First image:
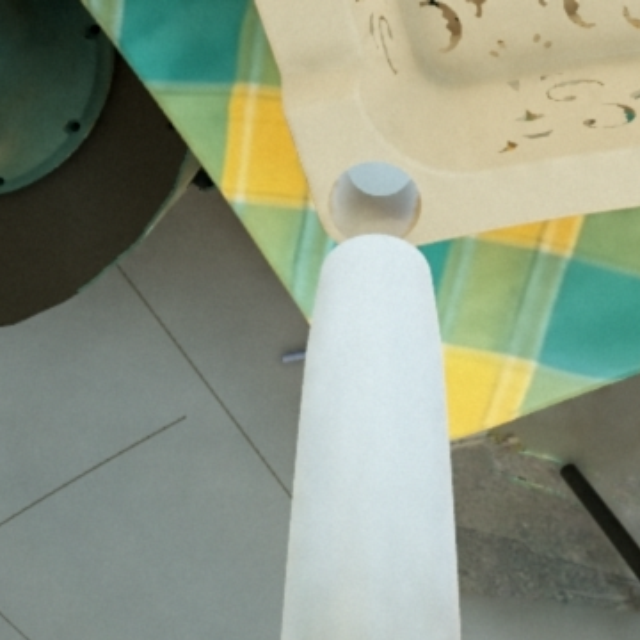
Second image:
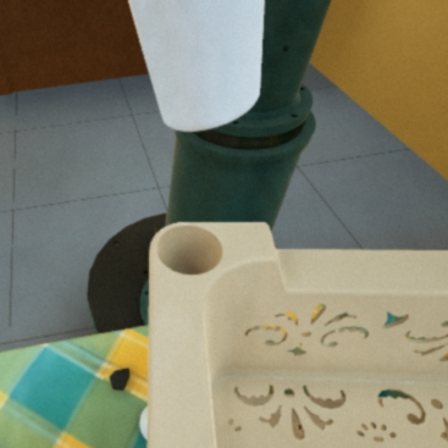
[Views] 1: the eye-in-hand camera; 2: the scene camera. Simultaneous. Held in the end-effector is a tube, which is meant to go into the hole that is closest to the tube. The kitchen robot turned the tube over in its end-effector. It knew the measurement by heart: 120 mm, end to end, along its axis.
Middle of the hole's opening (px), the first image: [374, 204]
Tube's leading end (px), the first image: [375, 276]
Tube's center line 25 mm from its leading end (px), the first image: [373, 400]
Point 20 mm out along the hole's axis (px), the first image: [369, 239]
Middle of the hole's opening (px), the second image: [189, 249]
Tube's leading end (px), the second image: [209, 105]
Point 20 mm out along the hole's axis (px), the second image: [200, 181]
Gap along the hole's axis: 35.6 mm
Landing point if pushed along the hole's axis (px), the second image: [186, 253]
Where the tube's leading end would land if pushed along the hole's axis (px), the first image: [383, 206]
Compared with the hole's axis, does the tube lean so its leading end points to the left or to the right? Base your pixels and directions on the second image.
Right
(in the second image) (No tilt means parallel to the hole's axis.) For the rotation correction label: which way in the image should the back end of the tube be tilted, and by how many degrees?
Right, 16°
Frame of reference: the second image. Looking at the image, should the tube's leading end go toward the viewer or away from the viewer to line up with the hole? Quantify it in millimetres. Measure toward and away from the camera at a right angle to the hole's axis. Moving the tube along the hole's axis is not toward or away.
1.6 mm away
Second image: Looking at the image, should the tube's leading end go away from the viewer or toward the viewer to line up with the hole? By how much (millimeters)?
1.6 mm away
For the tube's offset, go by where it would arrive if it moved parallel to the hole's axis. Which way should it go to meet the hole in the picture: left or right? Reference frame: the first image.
Left
